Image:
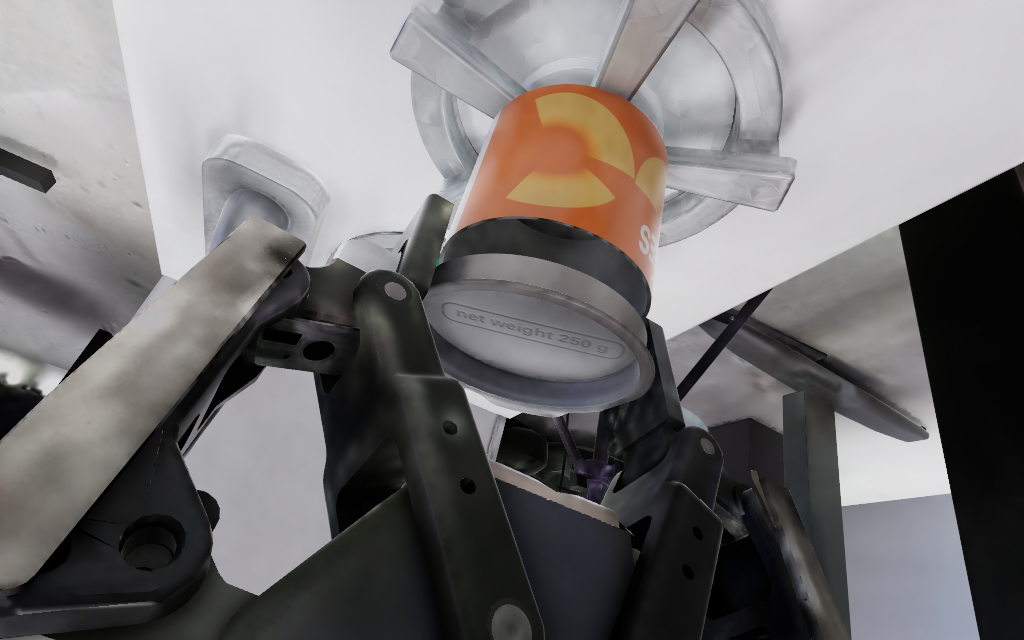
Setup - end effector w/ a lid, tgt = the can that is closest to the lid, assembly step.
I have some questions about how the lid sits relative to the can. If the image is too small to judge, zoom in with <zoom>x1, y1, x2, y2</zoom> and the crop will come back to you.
<zoom>270, 0, 750, 480</zoom>
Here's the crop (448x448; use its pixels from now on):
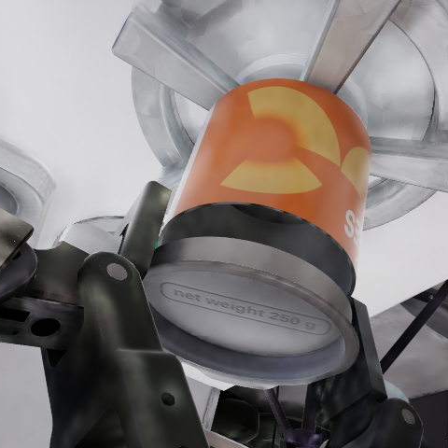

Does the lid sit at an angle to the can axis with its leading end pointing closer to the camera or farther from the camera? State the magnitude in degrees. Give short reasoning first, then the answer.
If it were straight, the lid would be seen about 60° from end-on
It's seen about 61° from end-on
Its rear end leans 61 - 60 = 1° farther from the camera, so its leading end points closer to the camera
Answer: closer, 1°

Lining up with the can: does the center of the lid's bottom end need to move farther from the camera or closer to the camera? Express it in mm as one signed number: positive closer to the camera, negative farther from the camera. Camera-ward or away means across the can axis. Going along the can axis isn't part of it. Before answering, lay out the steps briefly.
Leading end at [242, 305], can at [253, 270]
Gap along the axis ≈ 20.8 mm
Pushed straight in, it lands at [257, 247]
Its miss has a component of 23.7 px closer to the camera
Scale that way ≈ 1.86 px/mm
Offset = 23.7 / 1.86 = 12.7 mm
Answer: -12.7

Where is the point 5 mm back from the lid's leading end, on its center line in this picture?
[238, 320]

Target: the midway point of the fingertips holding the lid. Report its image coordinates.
[248, 259]

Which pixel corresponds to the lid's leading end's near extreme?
[257, 242]

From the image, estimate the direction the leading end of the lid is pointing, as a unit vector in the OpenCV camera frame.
[0.23, -0.84, 0.49]

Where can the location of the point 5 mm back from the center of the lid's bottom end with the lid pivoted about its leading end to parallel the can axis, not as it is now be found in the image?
[238, 320]

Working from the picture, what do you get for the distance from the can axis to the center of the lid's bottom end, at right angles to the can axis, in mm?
12.8 mm
